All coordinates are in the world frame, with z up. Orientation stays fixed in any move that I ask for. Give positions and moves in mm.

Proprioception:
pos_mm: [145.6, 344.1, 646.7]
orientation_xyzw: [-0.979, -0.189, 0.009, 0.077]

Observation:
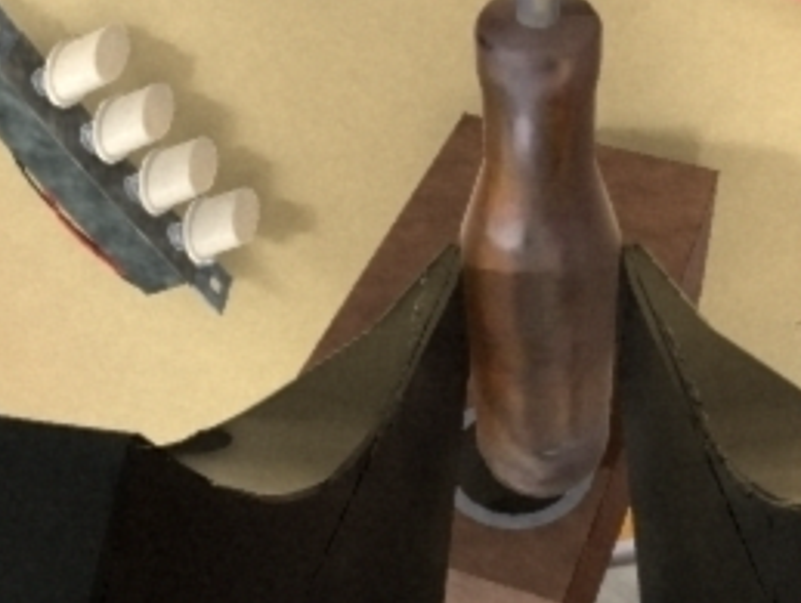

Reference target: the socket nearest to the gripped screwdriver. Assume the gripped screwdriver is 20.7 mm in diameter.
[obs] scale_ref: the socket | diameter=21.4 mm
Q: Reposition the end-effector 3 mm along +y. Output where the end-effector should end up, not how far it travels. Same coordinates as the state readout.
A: [145.6, 347.1, 646.7]
